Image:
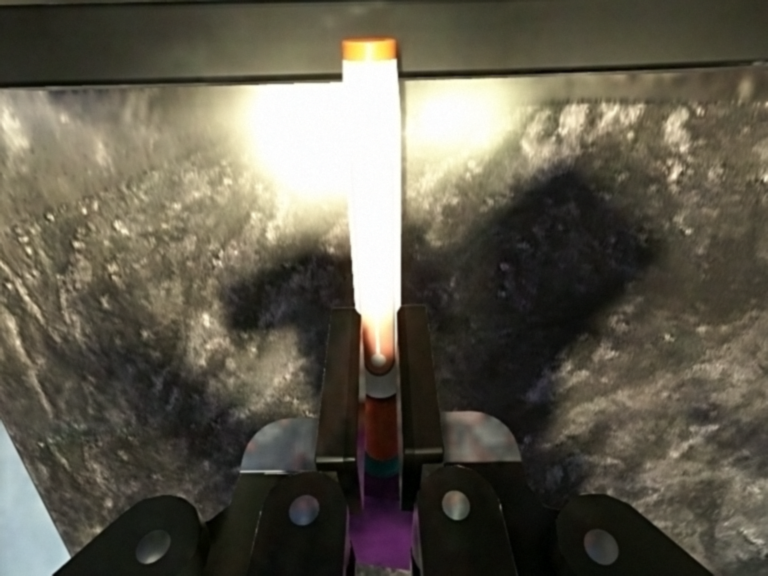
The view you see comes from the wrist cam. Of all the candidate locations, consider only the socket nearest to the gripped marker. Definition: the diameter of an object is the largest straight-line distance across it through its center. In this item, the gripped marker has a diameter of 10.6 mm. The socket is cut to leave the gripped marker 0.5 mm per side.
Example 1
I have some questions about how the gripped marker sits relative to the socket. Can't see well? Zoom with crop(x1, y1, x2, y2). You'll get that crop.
crop(330, 350, 480, 500)
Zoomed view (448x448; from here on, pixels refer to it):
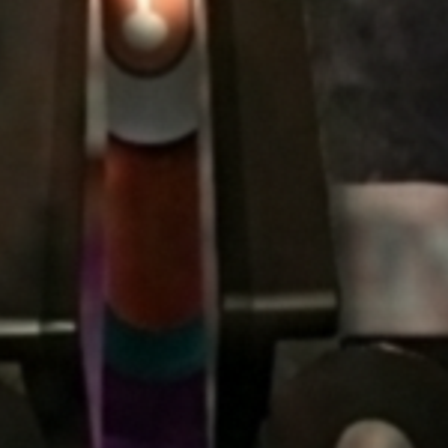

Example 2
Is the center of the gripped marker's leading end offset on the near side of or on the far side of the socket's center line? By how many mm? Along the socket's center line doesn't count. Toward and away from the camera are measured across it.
1.8 mm to the far side

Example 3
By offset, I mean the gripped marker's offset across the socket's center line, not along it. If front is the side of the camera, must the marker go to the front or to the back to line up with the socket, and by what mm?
To the front, 1.8 mm.

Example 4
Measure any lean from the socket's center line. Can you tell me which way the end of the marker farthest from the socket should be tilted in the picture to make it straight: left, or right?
Right

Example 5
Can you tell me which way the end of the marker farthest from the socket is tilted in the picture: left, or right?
Left

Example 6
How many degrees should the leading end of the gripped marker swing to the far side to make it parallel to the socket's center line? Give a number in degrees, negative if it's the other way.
0

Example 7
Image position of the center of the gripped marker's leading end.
(157, 283)

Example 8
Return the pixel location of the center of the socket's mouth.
(151, 313)

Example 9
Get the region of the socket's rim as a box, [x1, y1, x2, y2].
[89, 258, 213, 372]

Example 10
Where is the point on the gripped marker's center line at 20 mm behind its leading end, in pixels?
(152, 131)

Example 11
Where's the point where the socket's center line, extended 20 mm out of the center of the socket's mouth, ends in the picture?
(189, 175)

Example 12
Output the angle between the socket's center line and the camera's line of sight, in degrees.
34

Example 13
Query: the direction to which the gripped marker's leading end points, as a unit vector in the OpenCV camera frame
[0.02, 0.84, 0.54]

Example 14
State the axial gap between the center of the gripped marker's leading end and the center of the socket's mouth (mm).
2.0

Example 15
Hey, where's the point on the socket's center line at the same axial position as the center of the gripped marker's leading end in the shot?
(155, 300)
